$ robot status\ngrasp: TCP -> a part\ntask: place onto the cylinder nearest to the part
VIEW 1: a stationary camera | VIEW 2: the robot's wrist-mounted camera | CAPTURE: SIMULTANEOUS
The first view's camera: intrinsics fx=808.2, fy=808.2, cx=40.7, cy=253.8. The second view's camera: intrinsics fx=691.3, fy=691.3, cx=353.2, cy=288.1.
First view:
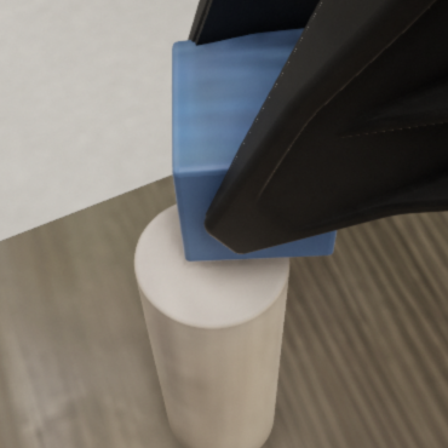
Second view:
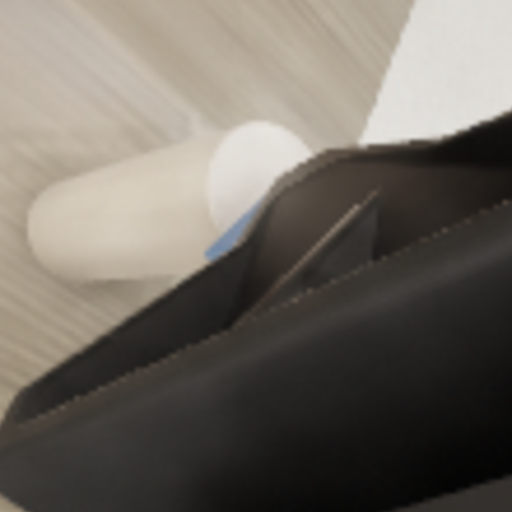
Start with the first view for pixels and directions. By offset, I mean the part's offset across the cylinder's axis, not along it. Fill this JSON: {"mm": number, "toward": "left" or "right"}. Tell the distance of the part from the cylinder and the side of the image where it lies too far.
{"mm": 9, "toward": "right"}

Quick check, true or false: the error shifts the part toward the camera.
False

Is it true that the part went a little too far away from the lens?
Yes

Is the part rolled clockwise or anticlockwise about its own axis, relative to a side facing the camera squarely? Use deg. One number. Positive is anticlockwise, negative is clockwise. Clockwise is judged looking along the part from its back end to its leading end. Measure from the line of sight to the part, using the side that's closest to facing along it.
3
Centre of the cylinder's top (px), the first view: (209, 257)
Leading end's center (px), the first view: (253, 194)
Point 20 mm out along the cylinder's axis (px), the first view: (206, 200)
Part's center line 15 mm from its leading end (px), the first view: (253, 148)
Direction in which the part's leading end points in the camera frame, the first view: [0.22, 0.50, 0.83]
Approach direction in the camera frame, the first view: [0.21, 0.50, 0.84]
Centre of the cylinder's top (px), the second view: (273, 194)
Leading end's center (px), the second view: (287, 270)
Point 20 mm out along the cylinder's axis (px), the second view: (343, 181)
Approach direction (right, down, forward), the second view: [-0.71, 0.03, 0.70]
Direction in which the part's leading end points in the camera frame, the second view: [-0.72, 0.03, 0.69]
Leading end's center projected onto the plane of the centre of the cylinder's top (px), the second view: (279, 270)
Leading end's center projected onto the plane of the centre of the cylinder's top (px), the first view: (253, 202)
